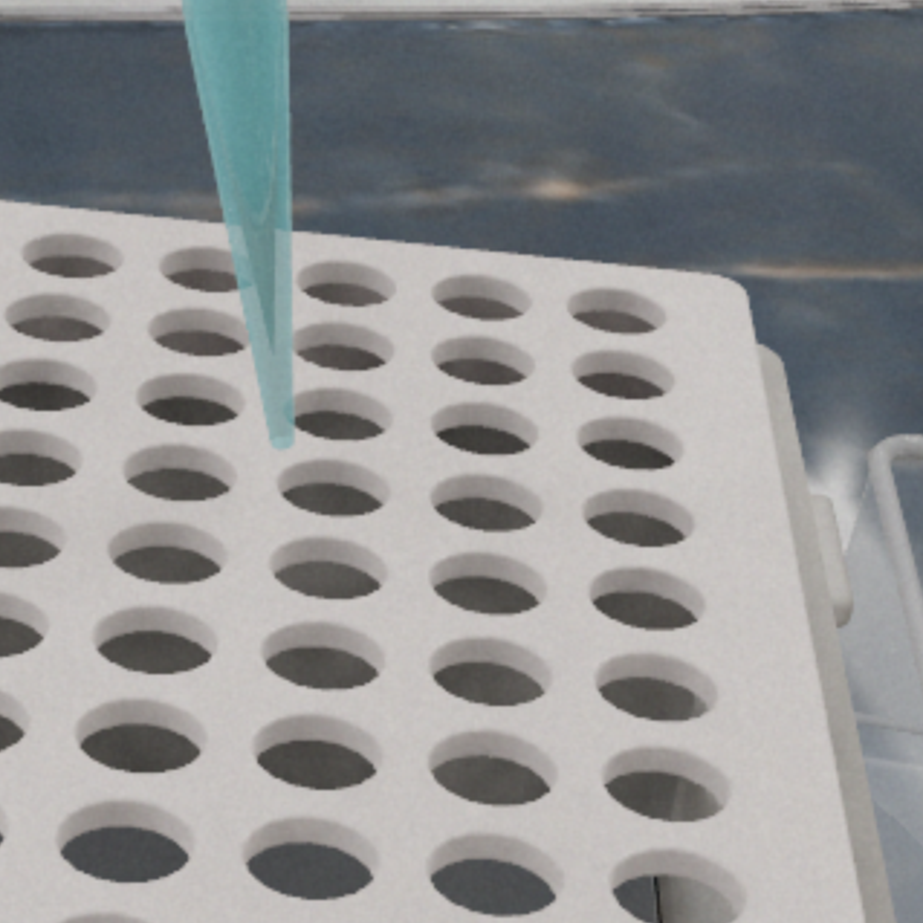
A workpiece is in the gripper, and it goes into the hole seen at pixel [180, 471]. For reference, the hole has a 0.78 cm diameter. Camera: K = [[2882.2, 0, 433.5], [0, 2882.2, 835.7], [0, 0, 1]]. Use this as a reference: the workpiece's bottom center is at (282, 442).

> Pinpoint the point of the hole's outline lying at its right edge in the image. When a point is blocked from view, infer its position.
(236, 476)
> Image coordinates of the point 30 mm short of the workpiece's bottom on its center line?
(239, 40)
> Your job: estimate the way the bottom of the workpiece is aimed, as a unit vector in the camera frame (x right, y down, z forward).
[0.05, 0.71, 0.70]
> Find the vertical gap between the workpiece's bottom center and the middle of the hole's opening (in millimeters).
4 mm
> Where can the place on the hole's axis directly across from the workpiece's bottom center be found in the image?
(183, 417)
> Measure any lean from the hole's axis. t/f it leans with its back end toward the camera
true
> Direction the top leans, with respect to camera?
Toward the camera.
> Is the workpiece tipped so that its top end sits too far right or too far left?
left
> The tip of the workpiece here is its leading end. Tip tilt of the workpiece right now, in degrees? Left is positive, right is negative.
-9°
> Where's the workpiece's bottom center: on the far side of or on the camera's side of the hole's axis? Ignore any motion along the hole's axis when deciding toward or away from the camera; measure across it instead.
camera's side
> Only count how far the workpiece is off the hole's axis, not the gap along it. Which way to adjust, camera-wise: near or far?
Far.
